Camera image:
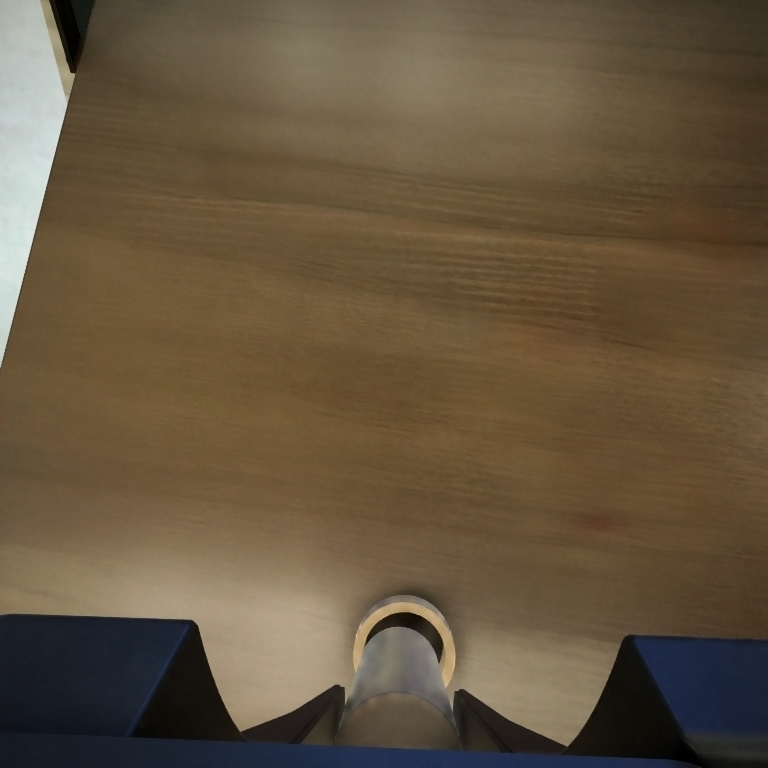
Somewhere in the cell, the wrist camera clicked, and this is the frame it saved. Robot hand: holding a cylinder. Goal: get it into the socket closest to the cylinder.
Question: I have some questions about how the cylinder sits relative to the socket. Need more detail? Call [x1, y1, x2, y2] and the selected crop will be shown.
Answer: [260, 518, 510, 768]
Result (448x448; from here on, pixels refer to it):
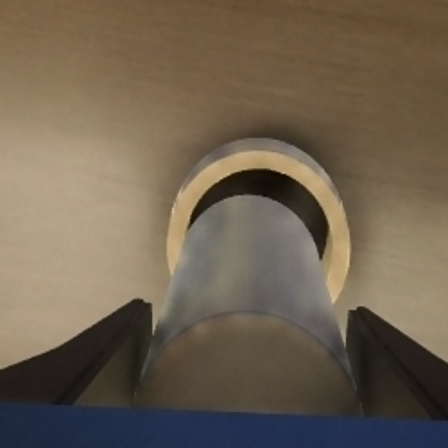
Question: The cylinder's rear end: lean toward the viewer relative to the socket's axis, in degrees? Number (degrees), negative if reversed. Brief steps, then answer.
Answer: If it were straight, the cylinder would be seen about 17° from end-on
It's seen about 13° from end-on
Its rear end leans 17 - 13 = 4° toward the viewer, so its leading end points away from the viewer
Final answer: 4
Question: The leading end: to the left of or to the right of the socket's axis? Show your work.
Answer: Leading end at [249, 270], socket at [258, 246]
Gap along the axis ≈ 14.7 mm
Pushed straight in, it lands at [249, 248]
Its miss has a component of 9.4 px to the left
Scale that way ≈ 4.53 px/mm
Offset = 9.4 / 4.53 = 2.1 mm
Final answer: left
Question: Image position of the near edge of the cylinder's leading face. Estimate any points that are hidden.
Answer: [247, 193]
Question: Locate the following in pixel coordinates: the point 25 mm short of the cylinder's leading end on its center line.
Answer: [249, 303]
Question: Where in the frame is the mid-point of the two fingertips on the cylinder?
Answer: [241, 328]
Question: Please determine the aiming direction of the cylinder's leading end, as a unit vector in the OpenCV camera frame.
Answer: [0.03, 0.25, 0.97]
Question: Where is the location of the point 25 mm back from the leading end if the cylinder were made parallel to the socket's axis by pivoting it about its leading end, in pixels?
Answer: [249, 315]
